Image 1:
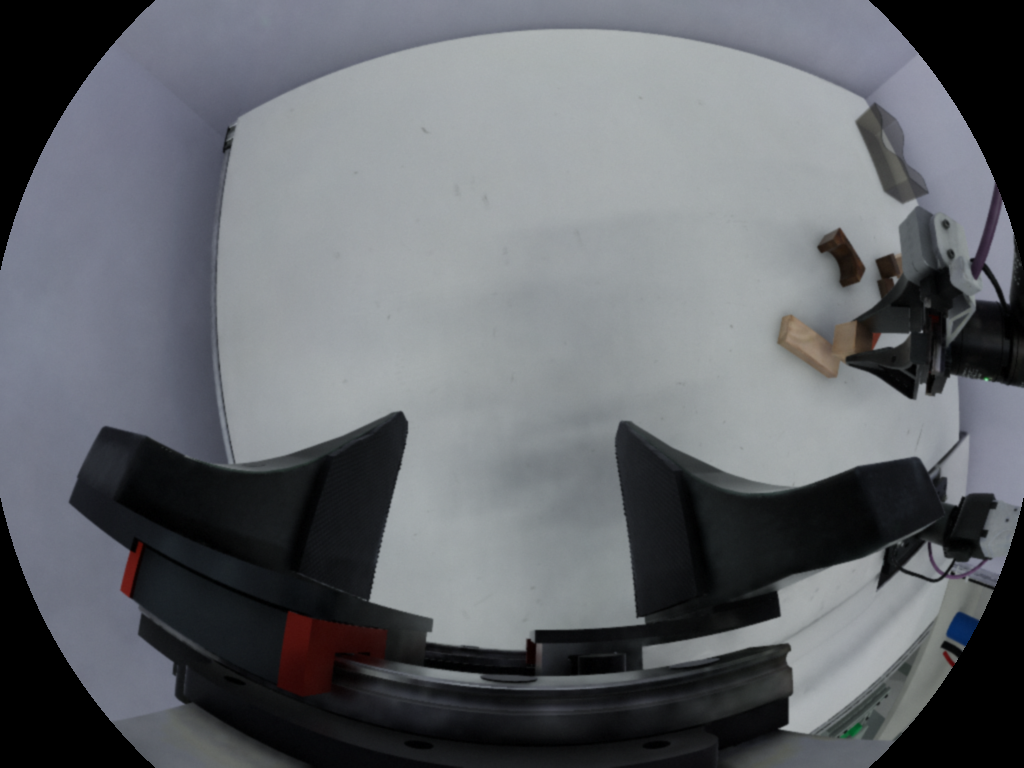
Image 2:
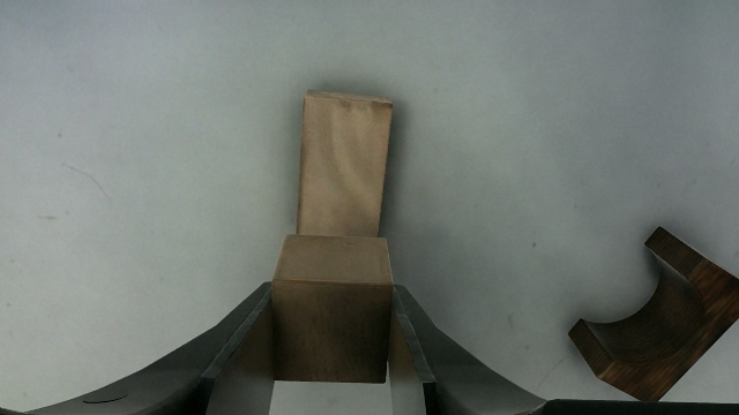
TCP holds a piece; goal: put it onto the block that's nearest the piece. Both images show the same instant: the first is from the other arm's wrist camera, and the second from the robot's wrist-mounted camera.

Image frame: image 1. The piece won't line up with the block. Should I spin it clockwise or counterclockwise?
Spin it 2° clockwise.
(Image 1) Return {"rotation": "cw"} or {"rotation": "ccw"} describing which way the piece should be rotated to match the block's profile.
{"rotation": "cw"}
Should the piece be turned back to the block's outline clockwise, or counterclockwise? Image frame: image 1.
clockwise
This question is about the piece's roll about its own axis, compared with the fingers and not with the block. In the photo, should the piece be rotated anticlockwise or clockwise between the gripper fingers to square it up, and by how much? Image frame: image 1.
It should be rotated 2° anticlockwise between the fingers.
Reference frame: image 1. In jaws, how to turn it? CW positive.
-2°
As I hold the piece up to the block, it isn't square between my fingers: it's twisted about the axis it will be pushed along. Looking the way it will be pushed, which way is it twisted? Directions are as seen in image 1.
Clockwise
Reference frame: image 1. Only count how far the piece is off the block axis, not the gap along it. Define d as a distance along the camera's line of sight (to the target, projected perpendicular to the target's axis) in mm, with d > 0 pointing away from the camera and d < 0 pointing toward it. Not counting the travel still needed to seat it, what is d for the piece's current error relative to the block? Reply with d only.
4.3
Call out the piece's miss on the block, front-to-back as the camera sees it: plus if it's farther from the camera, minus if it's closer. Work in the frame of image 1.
+4.3 mm
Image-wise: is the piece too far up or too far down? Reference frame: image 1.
Too far down
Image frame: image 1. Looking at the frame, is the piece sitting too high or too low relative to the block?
Too low
